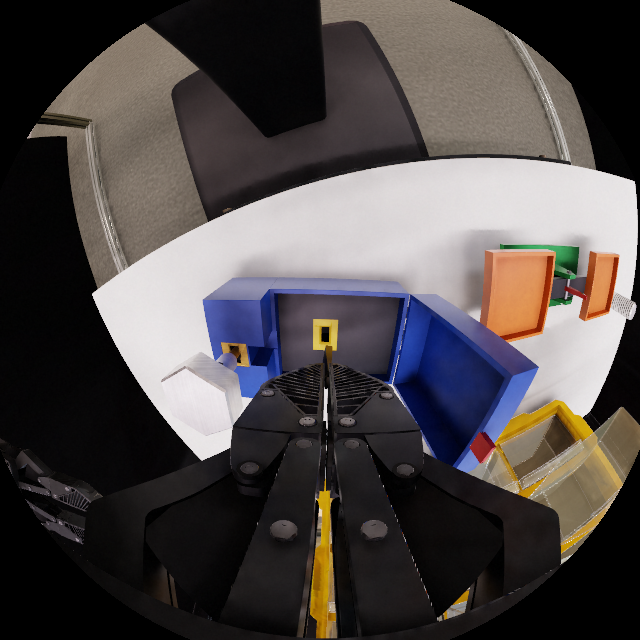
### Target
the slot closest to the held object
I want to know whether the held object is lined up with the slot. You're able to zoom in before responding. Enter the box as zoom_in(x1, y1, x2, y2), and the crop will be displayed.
zoom_in(270, 310, 390, 430)
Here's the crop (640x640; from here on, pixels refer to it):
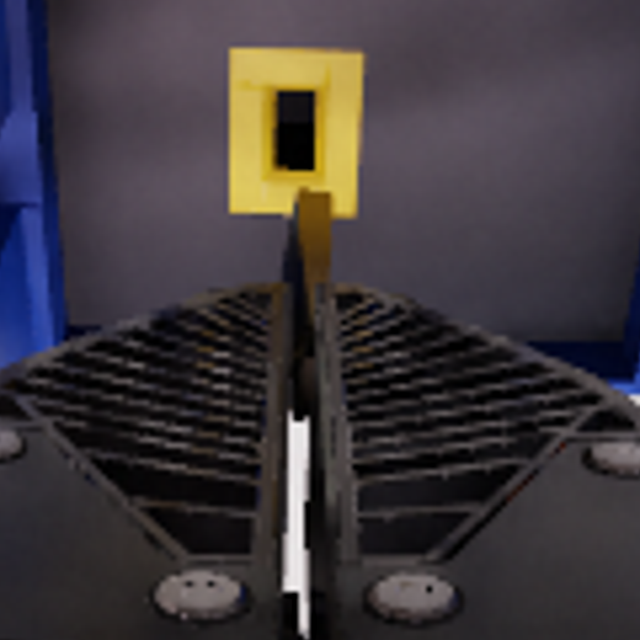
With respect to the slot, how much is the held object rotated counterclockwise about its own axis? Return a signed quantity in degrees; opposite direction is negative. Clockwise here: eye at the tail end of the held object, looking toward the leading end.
-8
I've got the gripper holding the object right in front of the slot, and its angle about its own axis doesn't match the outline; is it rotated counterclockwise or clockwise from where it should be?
It's rotated 8° clockwise from where it should be.
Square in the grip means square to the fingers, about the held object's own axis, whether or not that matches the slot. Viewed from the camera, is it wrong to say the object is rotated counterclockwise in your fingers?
Yes
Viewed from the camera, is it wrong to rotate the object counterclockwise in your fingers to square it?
No
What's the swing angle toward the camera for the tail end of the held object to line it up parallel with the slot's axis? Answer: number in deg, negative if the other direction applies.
-9
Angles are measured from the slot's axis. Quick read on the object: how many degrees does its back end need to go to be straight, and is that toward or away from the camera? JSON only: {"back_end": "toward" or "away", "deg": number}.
{"back_end": "away", "deg": 9}
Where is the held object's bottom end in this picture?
[306, 232]
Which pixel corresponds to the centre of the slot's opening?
[294, 135]
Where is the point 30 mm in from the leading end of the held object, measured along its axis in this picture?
[306, 352]
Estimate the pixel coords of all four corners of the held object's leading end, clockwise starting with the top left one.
[297, 187], [333, 193], [316, 277], [280, 271]
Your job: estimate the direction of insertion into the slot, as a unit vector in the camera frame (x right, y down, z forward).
[0.04, -0.42, 0.91]
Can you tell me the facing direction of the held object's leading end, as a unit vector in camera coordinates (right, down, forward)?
[0.03, -0.27, 0.96]
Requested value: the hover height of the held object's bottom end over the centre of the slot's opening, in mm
24.5 mm
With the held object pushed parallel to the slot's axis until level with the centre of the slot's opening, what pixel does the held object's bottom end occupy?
[308, 136]
